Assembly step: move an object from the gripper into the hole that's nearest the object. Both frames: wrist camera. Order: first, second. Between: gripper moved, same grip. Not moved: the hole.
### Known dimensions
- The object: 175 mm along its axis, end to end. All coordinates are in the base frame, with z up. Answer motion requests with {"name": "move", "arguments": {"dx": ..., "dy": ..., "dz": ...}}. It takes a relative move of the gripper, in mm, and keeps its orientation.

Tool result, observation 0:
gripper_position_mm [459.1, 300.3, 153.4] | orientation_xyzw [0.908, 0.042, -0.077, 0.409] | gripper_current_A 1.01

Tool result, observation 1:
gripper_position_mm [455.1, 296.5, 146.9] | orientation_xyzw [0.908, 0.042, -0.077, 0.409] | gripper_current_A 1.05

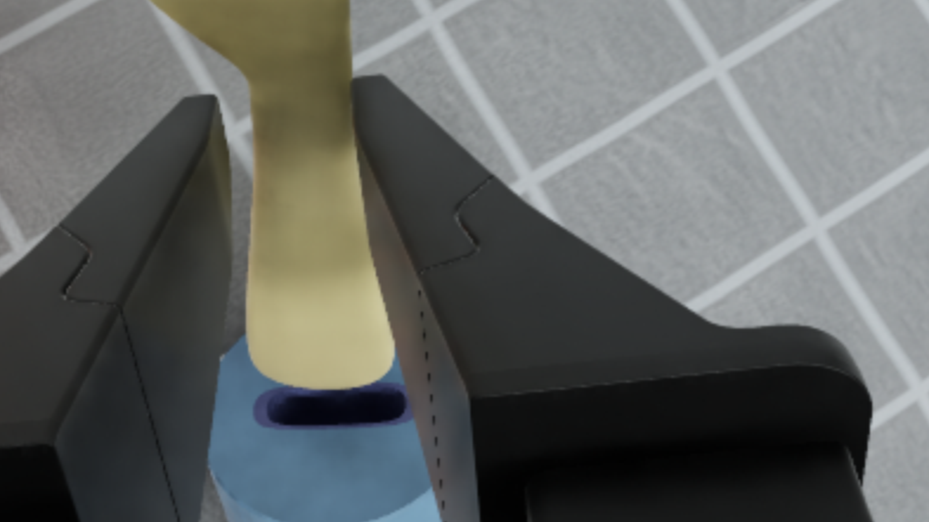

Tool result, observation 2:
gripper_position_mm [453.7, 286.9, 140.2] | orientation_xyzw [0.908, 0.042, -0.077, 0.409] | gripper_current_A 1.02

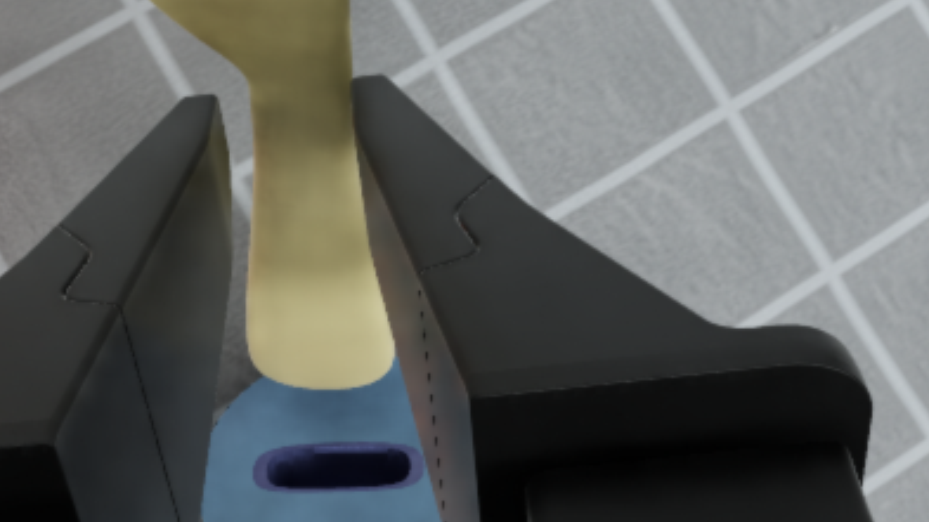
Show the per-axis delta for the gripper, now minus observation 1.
[-1.4, -9.6, -6.7]
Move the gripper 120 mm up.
{"name": "move", "arguments": {"dx": 0.0, "dy": 0.0, "dz": 120.0}}
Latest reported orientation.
[0.908, 0.042, -0.077, 0.409]
